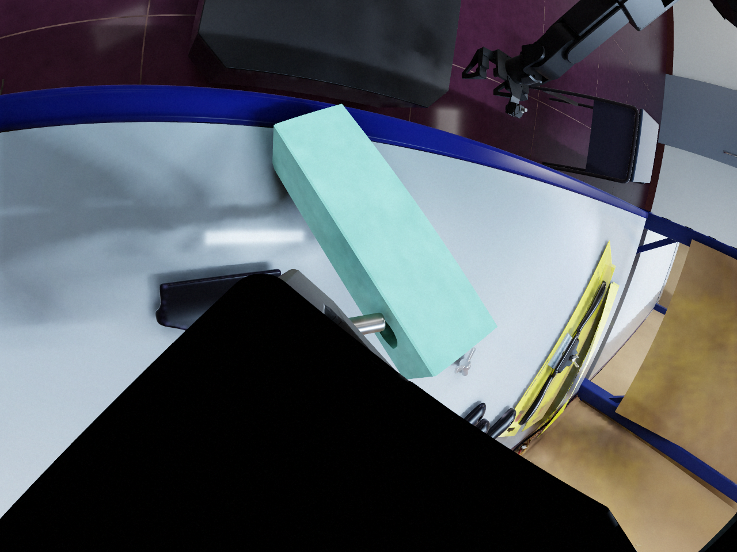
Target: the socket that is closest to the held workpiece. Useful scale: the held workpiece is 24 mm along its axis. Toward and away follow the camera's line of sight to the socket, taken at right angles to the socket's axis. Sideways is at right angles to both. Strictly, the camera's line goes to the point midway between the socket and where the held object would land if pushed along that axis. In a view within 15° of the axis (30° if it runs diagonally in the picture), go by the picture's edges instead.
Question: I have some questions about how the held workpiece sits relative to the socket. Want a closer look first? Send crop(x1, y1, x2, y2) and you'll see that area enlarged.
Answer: crop(340, 260, 450, 370)
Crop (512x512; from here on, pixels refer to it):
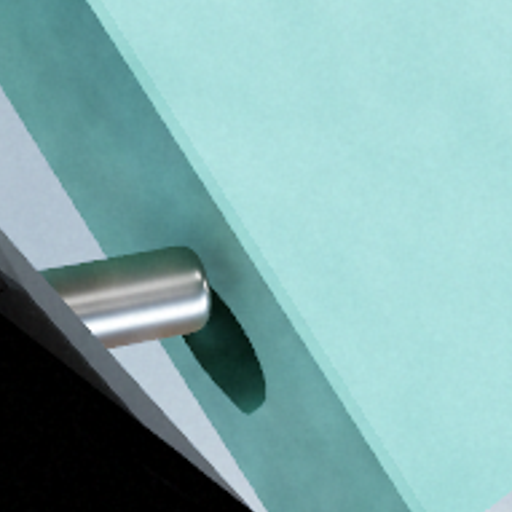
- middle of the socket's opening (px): x=213, y=338
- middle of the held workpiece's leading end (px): x=197, y=286
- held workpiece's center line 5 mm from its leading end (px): x=113, y=302
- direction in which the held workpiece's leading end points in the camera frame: [0.93, -0.13, 0.34]
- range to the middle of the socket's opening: 9.5 cm
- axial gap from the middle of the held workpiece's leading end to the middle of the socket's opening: 1 mm
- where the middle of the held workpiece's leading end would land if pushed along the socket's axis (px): x=215, y=275
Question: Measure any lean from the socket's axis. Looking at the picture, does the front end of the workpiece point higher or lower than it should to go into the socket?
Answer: lower
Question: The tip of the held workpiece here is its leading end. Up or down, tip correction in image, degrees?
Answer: Up 20°
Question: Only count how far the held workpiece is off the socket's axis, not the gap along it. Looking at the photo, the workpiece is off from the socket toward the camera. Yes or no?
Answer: Yes
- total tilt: 20°
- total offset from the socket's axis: 7 mm
